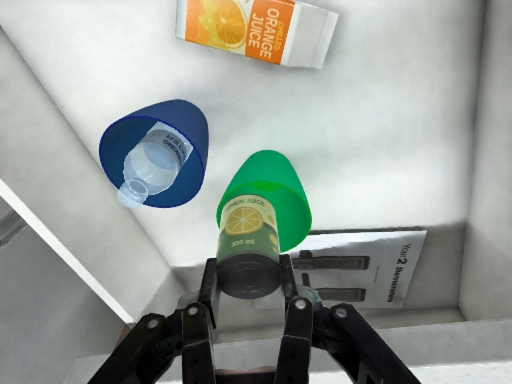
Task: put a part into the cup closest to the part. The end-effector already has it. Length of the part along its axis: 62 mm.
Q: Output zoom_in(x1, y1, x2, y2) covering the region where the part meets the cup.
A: zoom_in(120, 80, 360, 320)
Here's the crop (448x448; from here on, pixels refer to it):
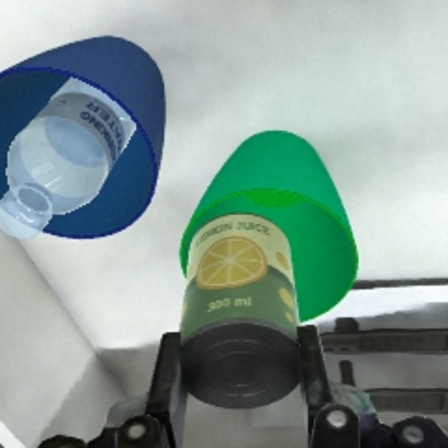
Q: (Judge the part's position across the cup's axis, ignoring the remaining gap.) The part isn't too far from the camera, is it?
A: No, it isn't.
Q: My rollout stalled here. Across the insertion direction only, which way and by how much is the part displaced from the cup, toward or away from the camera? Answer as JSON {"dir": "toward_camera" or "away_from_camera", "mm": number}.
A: {"dir": "toward_camera", "mm": 8}
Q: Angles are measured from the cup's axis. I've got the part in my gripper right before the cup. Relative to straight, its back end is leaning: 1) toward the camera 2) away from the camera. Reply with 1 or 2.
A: 1
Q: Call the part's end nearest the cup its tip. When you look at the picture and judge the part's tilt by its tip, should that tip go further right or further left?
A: The tip should go further right.
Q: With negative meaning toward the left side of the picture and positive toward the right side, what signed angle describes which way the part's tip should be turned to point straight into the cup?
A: +5.8°
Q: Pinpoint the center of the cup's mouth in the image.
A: (267, 264)
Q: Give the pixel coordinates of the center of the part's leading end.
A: (239, 252)
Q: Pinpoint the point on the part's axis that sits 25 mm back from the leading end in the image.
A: (239, 292)
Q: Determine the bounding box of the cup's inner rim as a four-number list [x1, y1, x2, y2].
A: [183, 192, 355, 324]
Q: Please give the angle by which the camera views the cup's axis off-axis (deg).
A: 40.9°
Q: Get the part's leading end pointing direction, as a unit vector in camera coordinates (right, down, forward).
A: [-0.02, -0.56, 0.83]
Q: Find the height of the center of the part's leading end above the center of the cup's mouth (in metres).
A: 0.003 m
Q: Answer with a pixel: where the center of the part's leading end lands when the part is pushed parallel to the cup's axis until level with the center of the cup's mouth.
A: (240, 247)
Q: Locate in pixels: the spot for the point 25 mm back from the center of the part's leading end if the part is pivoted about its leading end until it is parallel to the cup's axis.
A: (233, 293)
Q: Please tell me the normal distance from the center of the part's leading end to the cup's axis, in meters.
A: 0.015 m
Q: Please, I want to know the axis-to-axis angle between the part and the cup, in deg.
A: 6.0°
